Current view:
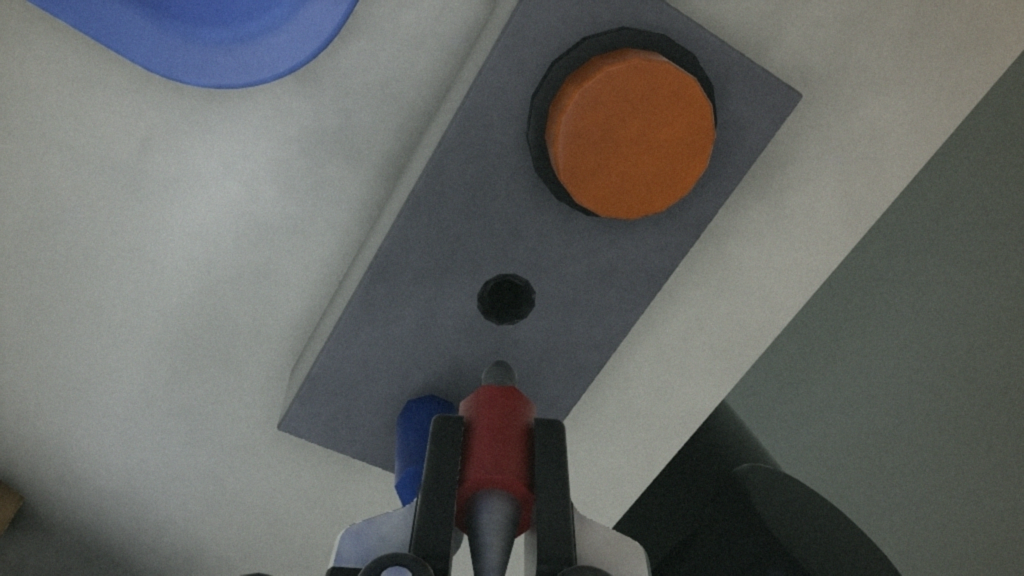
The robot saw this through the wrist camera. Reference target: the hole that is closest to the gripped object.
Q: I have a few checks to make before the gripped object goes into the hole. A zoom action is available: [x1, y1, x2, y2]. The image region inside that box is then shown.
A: [350, 220, 570, 440]
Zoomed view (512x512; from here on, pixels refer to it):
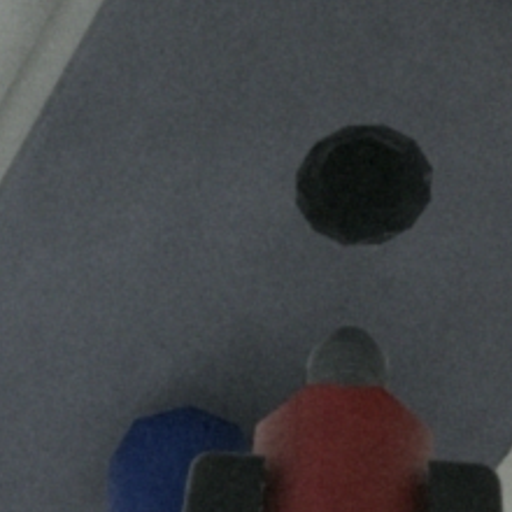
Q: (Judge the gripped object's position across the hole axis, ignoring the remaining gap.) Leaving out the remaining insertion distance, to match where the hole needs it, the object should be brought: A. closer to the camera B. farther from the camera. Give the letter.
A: A
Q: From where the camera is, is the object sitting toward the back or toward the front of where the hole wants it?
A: back
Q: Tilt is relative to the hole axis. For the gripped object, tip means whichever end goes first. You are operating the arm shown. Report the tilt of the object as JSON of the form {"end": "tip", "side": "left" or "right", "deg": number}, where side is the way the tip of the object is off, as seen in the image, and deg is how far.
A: {"end": "tip", "side": "right", "deg": 7}
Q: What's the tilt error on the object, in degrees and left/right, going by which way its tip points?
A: 7° right
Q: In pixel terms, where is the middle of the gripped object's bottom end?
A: (349, 345)
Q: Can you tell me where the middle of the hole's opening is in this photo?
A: (363, 185)
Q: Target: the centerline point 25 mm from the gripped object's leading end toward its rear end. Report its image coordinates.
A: (341, 504)
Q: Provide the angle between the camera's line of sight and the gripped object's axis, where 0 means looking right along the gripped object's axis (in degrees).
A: 34°
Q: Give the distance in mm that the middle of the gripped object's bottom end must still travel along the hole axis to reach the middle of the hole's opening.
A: 23.1 mm
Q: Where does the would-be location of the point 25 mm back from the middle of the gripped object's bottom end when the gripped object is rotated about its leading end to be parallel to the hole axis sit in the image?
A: (377, 501)
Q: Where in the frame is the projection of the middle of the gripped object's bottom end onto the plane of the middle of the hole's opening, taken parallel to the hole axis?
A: (329, 231)
